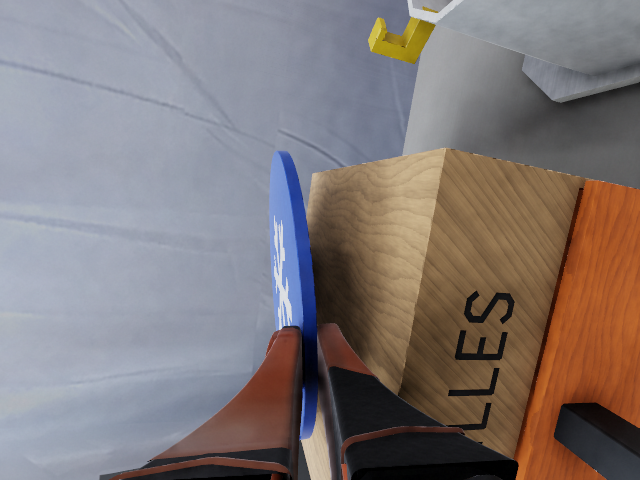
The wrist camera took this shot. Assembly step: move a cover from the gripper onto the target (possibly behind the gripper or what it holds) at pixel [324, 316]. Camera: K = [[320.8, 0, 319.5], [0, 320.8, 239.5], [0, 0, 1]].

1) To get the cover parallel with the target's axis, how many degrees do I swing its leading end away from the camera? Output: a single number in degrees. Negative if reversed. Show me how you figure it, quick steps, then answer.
If it were straight, the cover would be seen about 79° from end-on
It's seen about 83° from end-on
Its rear end leans 83 - 79 = 4° away from the camera, so its leading end points towards the camera
So: 4
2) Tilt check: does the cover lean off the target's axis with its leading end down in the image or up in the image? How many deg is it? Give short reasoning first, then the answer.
Leading end at [289, 286]
10 mm back along its center line: [271, 288]
If it were straight, that would be at [272, 285]
The difference has a component of 2.8 px down in the image
At about 1.8 px/mm, that's 2.8 / 1.8 = 1.6 mm
Its rear end leans asin(1.6 / 10) = 9° that way, so its leading end points up in the image
So: 9 degrees up
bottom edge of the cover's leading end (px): [300, 427]
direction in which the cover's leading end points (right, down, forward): [0.97, -0.06, 0.22]
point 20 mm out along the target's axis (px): [290, 315]
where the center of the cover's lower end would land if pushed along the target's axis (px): [327, 289]
